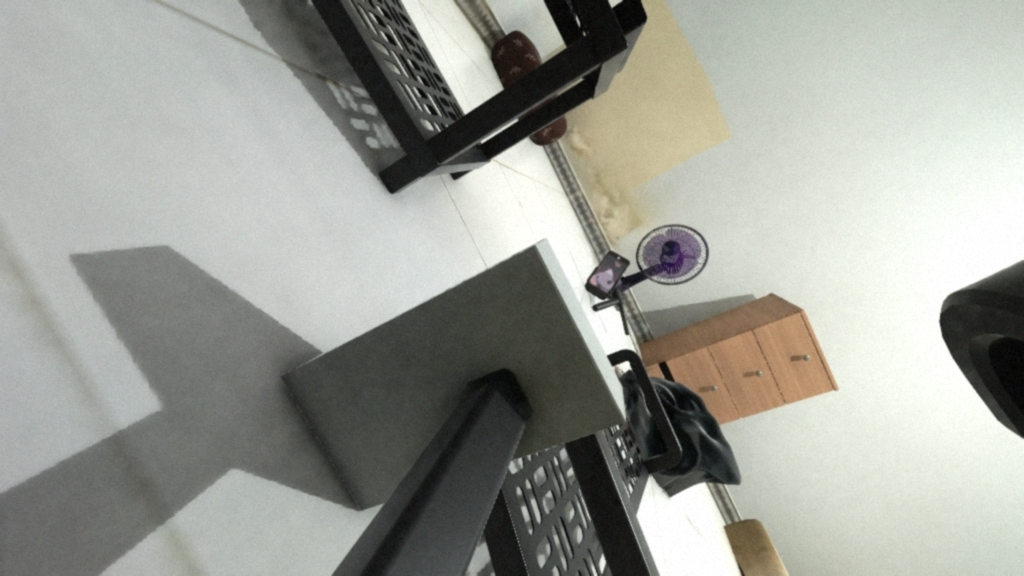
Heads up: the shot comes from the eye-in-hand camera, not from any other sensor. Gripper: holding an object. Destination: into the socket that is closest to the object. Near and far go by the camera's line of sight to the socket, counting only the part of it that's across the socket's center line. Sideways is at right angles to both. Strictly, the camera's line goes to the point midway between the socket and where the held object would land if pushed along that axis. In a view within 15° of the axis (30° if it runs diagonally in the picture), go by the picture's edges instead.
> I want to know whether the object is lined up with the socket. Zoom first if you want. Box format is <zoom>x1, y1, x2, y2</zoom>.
<zoom>390, 306, 660, 576</zoom>
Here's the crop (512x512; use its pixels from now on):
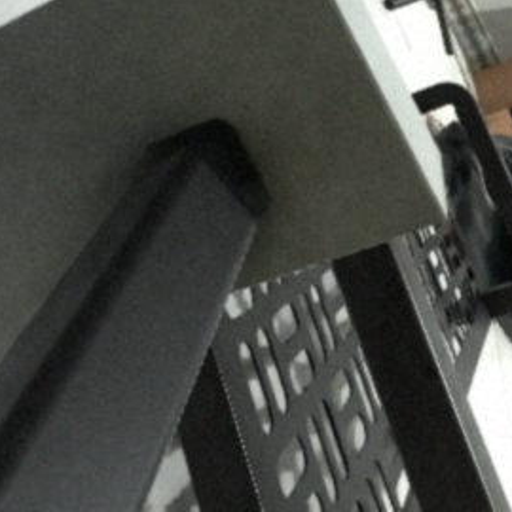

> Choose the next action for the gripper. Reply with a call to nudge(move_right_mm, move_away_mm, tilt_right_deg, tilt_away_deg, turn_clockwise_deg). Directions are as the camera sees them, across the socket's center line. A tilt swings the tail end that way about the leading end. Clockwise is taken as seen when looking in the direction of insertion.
nudge(-0.1, -2.0, 1, -4, 11)

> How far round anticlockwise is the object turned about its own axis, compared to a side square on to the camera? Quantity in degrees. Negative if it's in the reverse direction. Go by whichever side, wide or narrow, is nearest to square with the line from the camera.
-24
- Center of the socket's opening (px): (204, 180)
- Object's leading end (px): (192, 204)
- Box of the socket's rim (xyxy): [132, 112, 278, 244]
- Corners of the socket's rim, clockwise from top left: (132, 151), (226, 112), (278, 210), (183, 244)
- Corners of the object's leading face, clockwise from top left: (122, 187), (198, 137), (266, 223), (187, 267)
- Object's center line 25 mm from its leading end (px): (147, 284)
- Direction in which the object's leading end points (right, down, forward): [0.27, -0.26, 0.93]

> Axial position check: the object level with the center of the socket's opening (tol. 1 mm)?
No
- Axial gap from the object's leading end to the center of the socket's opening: 7.0 mm
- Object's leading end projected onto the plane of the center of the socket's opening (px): (201, 187)
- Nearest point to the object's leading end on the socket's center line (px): (195, 197)
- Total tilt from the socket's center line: 4°
